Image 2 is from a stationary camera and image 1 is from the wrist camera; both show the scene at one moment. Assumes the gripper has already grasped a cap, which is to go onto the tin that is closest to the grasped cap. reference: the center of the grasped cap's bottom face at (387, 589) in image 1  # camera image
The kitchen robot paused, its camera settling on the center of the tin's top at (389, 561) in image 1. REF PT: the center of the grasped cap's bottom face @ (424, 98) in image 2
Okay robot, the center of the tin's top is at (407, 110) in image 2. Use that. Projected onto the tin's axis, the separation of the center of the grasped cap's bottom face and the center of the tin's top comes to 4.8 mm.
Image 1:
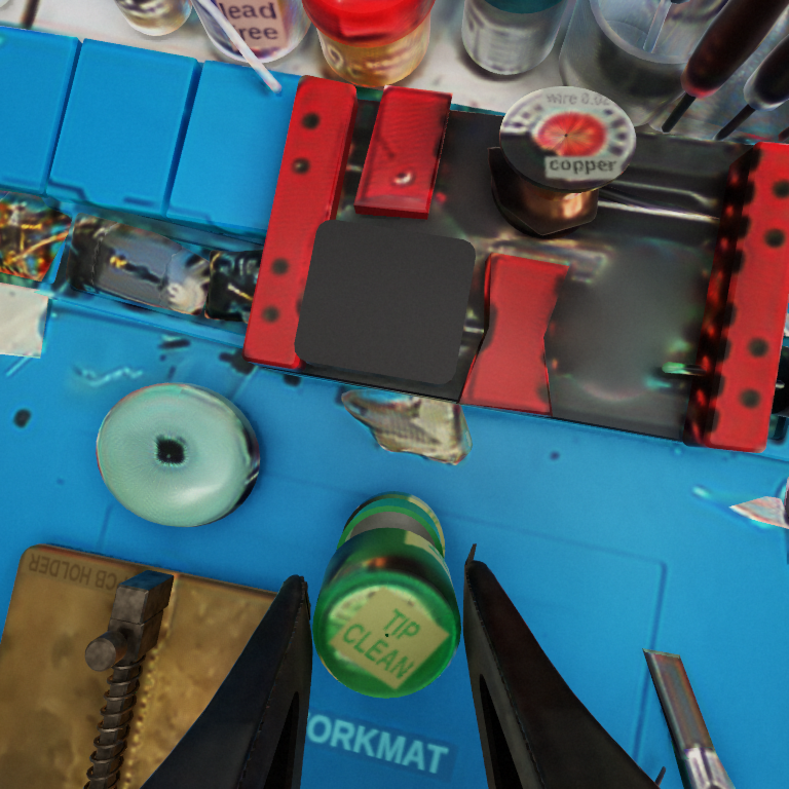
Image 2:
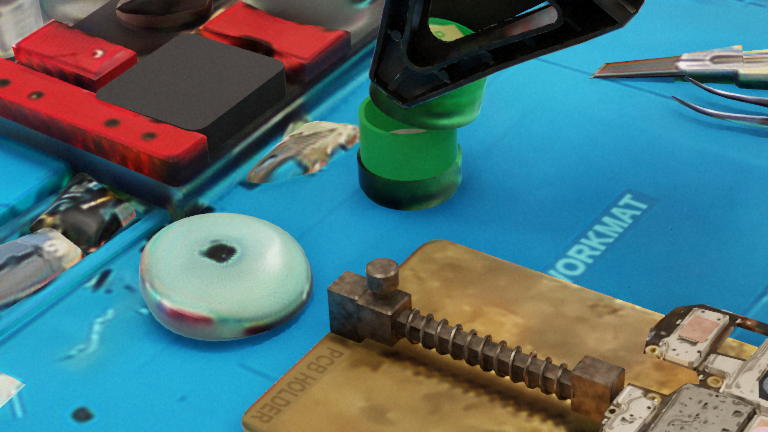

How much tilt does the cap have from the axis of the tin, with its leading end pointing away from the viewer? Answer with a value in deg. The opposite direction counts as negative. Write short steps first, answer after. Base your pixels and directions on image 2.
If it were straight, the cap would be seen about 59° from end-on
It's seen about 59° from end-on
Its rear end leans 59 - 59 = 0°
Answer: 0

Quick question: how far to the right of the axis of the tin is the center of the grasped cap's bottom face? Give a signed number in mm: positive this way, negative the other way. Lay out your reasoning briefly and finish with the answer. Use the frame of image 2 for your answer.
Leading end at (424, 98), tin at (407, 110)
Gap along the axis ≈ 4.8 mm
Pushed straight on, it lands at (425, 113)
Its miss has a component of 17.9 px to the right
Scale that way ≈ 3.78 px/mm
Offset = 17.9 / 3.78 = 4.7 mm
Answer: 4.7

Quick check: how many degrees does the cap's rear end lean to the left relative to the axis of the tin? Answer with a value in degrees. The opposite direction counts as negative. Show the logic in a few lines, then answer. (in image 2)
Leading end at (424, 98)
10 mm back along its center line: (431, 66)
If it were straight, that would be at (423, 65)
The difference has a component of 7.8 px to the right
At about 3.85 px/mm, that's 7.8 / 3.85 = 2.0 mm
Its rear end leans asin(2.0 / 10) = 12° that way, so its leading end points to the left
Answer: -12

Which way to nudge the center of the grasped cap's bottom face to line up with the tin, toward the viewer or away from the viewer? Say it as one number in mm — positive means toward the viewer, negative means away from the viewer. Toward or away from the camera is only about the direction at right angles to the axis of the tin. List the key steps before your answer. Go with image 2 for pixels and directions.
Image 2: leading end at (424, 98), tin at (407, 110)
Image 1: leading end at (387, 589), tin at (389, 561)
Let g be the gap along the axis, d the offset away from image 2's camera, and s the offset to the right in image 2
s ≈ 4.7 mm
In image 2 it looks 2.9 mm out along the axis: 0.85 g + 0.52 d = 2.9
In image 1 it looks 1.1 mm across the axis (right is positive): 0.8 d + 0.6 s = 1.1
Solving: g = 4.7 mm, d = -2.1 mm
Answer: -2.1
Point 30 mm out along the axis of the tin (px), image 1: (378, 605)
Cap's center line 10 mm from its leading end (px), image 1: (387, 614)
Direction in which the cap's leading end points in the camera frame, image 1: [-0.02, -0.11, 0.99]
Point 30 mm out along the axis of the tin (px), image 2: (403, 10)
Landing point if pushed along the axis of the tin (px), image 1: (388, 583)

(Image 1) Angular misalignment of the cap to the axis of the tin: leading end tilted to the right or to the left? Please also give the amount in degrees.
6 degrees left
